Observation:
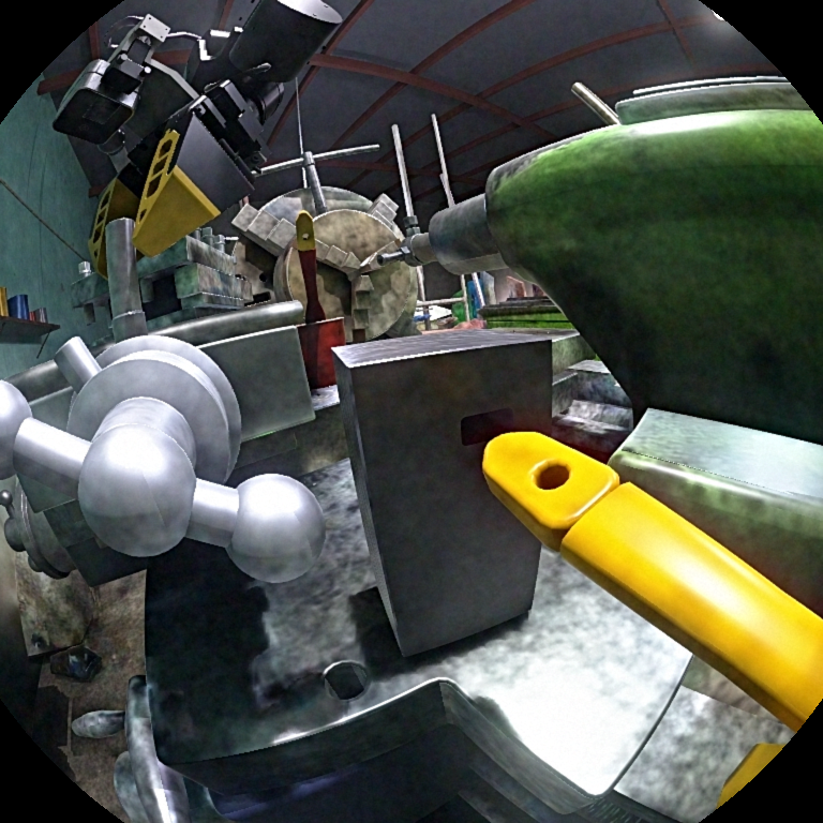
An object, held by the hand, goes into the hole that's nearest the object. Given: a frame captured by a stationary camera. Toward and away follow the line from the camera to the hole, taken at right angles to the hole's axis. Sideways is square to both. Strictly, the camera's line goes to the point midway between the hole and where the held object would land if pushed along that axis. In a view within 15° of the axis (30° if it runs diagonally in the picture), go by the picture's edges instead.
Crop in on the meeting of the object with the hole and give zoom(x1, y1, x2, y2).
zoom(280, 250, 750, 720)
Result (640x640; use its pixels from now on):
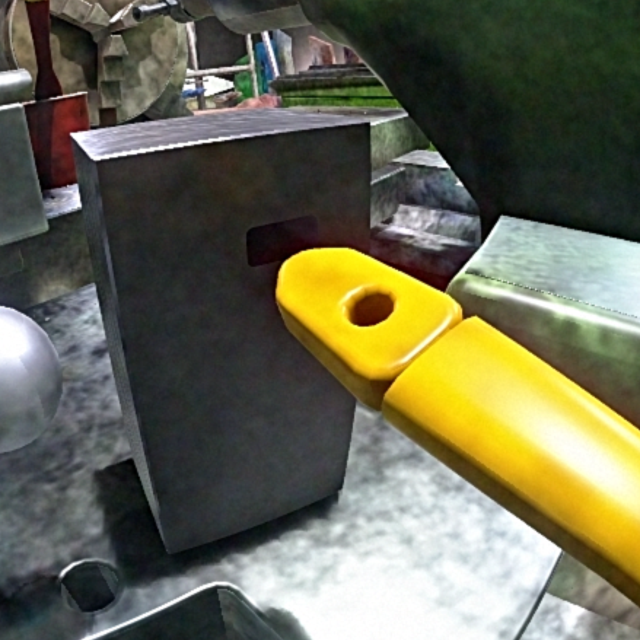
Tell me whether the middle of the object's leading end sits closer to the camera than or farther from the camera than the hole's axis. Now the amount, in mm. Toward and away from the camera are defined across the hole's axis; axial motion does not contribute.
6.9 mm closer
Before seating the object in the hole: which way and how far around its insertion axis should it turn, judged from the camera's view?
clockwise 19°
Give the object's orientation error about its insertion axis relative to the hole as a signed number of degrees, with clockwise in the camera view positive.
-19°
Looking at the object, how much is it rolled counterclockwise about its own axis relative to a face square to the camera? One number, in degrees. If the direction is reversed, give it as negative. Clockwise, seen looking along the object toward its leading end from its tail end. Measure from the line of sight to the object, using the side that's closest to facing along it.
-29
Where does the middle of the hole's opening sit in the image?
(283, 240)
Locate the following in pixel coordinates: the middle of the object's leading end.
(295, 272)
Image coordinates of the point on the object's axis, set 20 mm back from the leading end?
(389, 337)
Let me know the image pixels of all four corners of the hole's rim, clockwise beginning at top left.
(245, 229), (317, 213), (317, 251), (247, 268)
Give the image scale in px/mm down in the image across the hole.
5.6
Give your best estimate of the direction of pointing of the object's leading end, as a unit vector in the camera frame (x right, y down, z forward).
[-0.31, -0.27, 0.91]
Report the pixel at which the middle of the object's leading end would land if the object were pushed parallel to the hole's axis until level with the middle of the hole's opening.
(245, 237)
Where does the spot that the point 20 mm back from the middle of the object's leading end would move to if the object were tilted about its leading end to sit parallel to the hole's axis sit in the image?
(387, 337)
